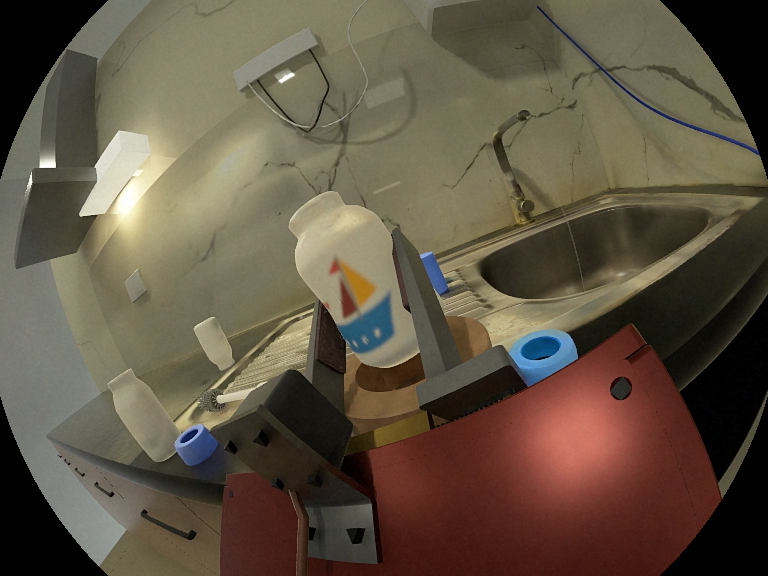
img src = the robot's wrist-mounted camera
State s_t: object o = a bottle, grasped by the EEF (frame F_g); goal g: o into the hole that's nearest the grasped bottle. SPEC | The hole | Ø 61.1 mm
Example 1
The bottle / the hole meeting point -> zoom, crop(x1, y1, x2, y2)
crop(270, 130, 570, 430)
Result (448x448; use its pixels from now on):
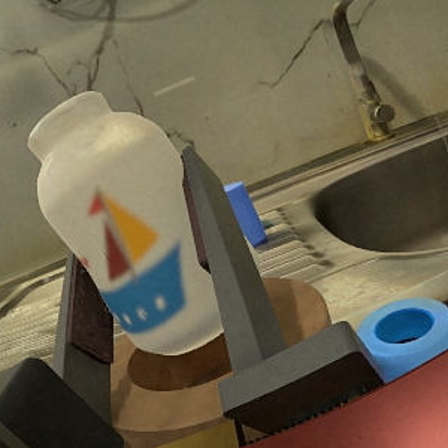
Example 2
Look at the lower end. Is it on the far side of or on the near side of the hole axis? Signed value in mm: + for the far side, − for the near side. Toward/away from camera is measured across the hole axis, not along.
3.6
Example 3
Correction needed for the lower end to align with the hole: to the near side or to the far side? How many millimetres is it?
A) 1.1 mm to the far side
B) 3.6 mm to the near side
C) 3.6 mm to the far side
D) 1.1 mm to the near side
B
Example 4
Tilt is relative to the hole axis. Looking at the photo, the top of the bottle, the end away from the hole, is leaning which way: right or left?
left
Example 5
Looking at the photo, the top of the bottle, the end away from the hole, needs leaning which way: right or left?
right
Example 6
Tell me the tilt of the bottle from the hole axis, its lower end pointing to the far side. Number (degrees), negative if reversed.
-5
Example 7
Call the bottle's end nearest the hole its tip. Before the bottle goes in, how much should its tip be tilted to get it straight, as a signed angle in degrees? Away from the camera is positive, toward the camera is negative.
+5°
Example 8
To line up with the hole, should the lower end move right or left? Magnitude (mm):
7.0 mm left
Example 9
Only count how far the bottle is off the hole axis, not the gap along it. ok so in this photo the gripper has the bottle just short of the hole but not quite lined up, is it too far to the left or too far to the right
too far to the right
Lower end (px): (211, 318)
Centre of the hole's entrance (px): (200, 339)
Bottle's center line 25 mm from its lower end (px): (173, 267)
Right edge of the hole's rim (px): (273, 306)
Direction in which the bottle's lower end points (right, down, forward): [0.59, 0.80, 0.12]
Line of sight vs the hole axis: 64°
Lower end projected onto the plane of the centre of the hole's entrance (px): (215, 328)
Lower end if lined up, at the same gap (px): (195, 329)
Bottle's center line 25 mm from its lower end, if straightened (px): (186, 261)
